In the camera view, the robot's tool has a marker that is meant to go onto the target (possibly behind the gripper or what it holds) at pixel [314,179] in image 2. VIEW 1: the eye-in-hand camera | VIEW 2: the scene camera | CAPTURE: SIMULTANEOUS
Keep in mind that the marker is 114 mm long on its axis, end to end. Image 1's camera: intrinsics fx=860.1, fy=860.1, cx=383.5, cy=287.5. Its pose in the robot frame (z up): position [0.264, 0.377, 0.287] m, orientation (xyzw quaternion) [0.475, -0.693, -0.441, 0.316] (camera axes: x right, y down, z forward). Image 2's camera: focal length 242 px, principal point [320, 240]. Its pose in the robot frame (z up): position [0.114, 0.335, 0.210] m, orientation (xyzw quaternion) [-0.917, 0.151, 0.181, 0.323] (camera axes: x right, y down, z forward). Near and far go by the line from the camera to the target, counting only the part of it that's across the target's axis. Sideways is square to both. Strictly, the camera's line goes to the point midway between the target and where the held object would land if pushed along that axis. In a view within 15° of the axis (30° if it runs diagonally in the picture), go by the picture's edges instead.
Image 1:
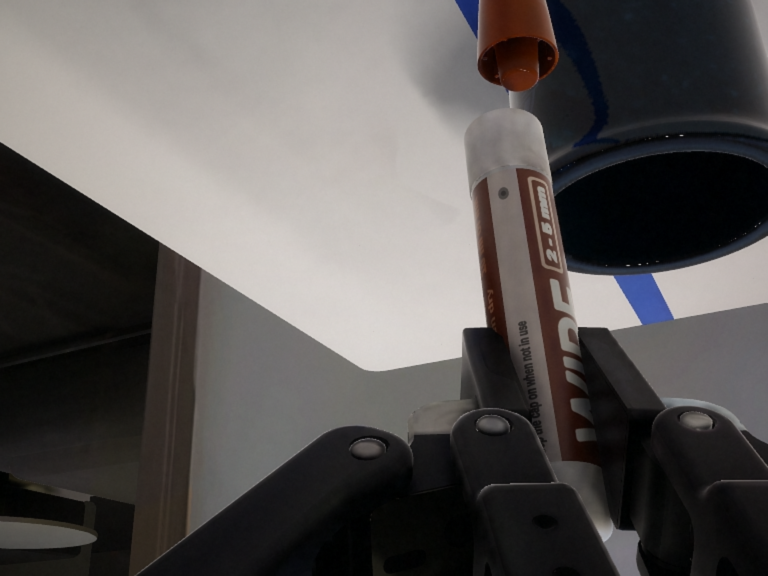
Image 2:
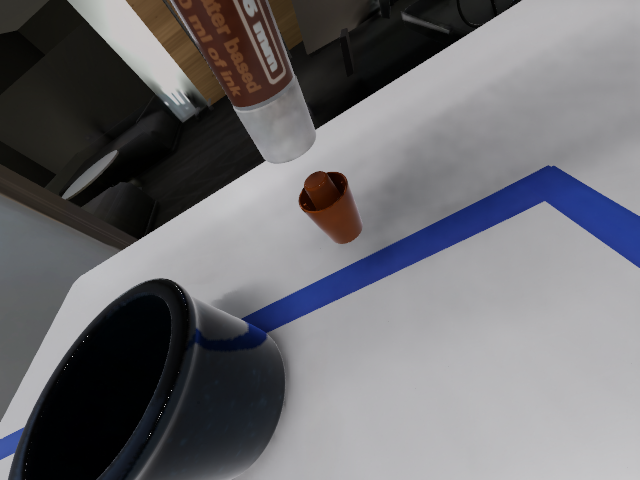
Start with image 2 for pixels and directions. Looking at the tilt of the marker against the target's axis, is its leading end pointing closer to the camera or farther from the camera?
Farther

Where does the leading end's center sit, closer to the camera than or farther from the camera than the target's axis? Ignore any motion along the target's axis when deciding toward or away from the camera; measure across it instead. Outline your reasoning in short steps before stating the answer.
Image 2: leading end at [289, 143], target at [314, 179]
Image 1: leading end at [502, 135], target at [519, 81]
Let g be the gap along the axis, d the offset away from image 2's camera, and s the offset to the right in image 2
s ≈ -0.9 mm
In image 2 it looks 13.1 mm out along the axis: 0.83 g + 0.56 d = 13.1
In image 1 it looks -5.0 mm across the axis (right is positive): -0.94 d - 0.33 s = -5.0
Solving: g = 12.0 mm, d = 5.6 mm
So: Farther

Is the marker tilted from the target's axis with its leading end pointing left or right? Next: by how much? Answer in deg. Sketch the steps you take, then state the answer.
Leading end at [289, 143]
30 mm back along its center line: [231, 22]
If it were straight, that would be at [216, 29]
The difference has a component of 16.1 px right
At about 4.77 px/mm, that's 16.1 / 4.77 = 3.4 mm
Its rear end leans asin(3.4 / 30) = 7° that way, so its leading end points left
So: 7° left
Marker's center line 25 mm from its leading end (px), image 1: [516, 223]
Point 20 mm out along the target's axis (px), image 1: [527, 155]
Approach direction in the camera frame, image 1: [-0.02, -0.91, 0.41]
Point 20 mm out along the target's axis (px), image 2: [281, 125]
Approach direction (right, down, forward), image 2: [0.43, 0.54, 0.73]
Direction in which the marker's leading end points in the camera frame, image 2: [0.30, 0.53, 0.79]
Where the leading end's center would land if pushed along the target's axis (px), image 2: [307, 172]
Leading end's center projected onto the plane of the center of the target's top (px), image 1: [498, 92]
